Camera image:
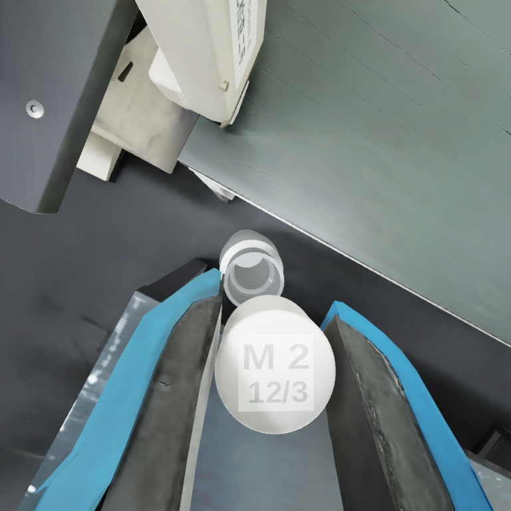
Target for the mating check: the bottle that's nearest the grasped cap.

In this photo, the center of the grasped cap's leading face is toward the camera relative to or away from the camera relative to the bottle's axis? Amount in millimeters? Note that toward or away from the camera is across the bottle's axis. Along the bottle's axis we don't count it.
Away, 19.5 mm
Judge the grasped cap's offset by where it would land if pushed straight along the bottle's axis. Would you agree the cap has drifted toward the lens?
No
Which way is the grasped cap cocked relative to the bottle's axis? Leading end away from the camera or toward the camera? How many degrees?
Away, 12 deg
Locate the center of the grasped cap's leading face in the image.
(268, 341)
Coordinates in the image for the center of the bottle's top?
(254, 282)
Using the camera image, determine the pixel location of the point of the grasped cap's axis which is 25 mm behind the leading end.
(275, 369)
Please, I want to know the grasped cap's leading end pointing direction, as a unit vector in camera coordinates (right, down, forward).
[-0.03, 0.05, 1.00]
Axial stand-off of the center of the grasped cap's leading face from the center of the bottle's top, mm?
30.2 mm
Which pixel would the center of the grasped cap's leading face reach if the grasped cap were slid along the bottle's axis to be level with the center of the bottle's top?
(261, 313)
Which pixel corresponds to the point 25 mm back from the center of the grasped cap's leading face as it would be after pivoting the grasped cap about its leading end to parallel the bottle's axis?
(278, 383)
